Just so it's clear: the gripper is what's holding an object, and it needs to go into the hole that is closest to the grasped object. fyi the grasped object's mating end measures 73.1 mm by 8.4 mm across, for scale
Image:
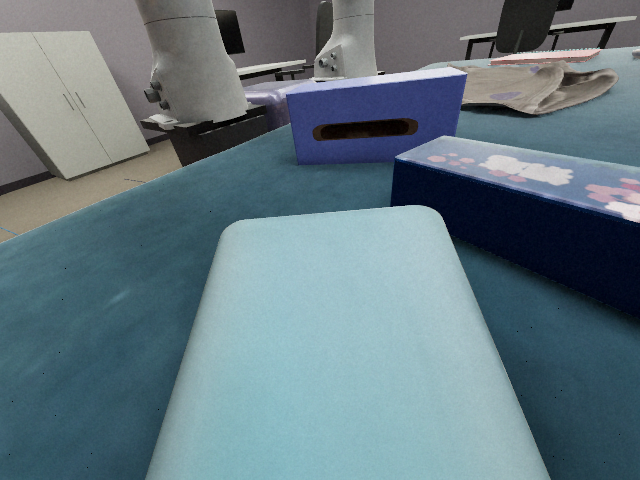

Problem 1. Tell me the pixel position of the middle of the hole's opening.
(362, 129)
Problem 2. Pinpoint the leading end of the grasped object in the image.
(326, 215)
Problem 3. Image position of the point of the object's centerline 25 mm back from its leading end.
(329, 279)
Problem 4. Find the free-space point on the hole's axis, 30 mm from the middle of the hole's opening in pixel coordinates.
(360, 140)
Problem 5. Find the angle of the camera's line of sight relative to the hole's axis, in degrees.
15
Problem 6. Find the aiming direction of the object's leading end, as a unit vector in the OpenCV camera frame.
[-0.02, -0.79, 0.62]
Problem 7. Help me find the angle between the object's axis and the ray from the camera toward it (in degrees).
46
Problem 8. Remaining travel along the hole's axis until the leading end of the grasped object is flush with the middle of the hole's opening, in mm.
Can't tell exactly from nearly end-on: probably 153 to 178 mm. A look from the side would settle it.
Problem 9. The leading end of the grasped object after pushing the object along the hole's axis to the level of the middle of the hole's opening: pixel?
(358, 111)
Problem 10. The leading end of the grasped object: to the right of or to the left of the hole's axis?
Left
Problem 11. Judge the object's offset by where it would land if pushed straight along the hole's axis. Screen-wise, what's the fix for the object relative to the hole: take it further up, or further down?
Take it further down on the screen.
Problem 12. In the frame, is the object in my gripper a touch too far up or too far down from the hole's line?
up
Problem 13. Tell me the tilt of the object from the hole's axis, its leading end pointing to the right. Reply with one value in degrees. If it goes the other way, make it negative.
-11
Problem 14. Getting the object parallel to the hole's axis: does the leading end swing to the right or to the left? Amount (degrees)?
11° right
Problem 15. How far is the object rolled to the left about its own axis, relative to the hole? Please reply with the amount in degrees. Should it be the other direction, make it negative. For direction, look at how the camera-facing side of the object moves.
-1
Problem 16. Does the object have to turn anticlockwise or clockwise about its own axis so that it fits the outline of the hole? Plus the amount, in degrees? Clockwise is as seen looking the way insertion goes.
1° anticlockwise
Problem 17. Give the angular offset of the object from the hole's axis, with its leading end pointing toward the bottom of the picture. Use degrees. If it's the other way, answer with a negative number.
-13
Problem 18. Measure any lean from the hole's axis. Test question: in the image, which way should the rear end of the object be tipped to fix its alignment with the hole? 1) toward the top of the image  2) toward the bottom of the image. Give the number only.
1
